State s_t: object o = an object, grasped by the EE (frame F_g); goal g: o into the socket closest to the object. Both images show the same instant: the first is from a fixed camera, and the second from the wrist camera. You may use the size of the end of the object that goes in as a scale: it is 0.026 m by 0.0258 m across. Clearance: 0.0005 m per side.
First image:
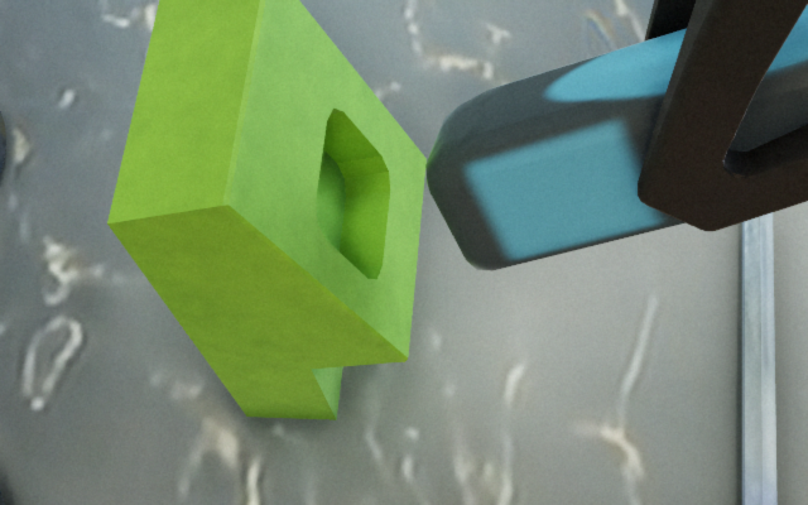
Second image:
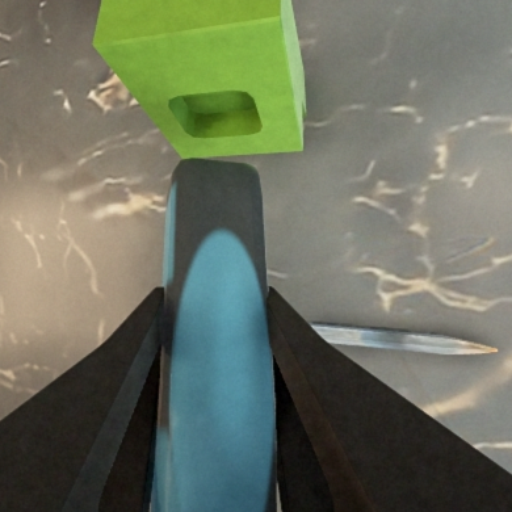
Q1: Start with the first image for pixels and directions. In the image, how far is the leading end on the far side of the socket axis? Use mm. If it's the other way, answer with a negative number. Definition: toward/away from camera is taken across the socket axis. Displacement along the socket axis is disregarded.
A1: 1.3
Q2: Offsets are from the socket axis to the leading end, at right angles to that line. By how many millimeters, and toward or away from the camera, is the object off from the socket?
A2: 1.3 mm away from the camera.
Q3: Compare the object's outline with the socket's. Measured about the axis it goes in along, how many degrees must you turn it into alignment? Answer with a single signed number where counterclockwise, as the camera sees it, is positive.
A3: +27.1 degrees
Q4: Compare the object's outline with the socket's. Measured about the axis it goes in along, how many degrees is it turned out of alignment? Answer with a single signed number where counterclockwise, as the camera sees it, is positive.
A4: -27.1 degrees
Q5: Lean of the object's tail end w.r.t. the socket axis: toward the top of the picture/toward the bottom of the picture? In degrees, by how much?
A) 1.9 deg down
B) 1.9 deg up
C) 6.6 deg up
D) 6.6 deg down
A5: C
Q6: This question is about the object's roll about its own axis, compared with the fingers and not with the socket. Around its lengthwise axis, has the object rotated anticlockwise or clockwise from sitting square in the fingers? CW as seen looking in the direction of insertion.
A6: Clockwise
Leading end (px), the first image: x=452, y=191
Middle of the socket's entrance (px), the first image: x=355, y=195
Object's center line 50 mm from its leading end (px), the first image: x=729, y=114
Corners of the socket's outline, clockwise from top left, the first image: x=330, y=96, x=392, y=168, x=379, y=289, x=312, y=226
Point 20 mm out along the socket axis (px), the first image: x=454, y=180
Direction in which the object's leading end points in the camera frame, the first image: [-0.87, 0.23, 0.43]
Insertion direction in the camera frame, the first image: [-0.90, 0.11, 0.41]
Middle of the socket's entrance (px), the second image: x=216, y=116
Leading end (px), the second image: x=212, y=173
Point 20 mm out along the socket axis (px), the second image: x=212, y=174
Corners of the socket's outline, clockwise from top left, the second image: x=161, y=97, x=250, y=88, x=265, y=133, x=190, y=139
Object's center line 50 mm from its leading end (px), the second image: x=212, y=346
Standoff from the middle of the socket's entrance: 18.9 mm
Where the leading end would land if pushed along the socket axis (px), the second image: x=215, y=120
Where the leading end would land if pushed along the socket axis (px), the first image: x=360, y=205
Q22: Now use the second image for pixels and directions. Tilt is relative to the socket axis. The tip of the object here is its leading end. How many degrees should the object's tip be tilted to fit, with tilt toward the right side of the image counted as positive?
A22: 3.6°
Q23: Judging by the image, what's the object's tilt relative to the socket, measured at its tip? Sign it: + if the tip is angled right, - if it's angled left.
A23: -3.6°
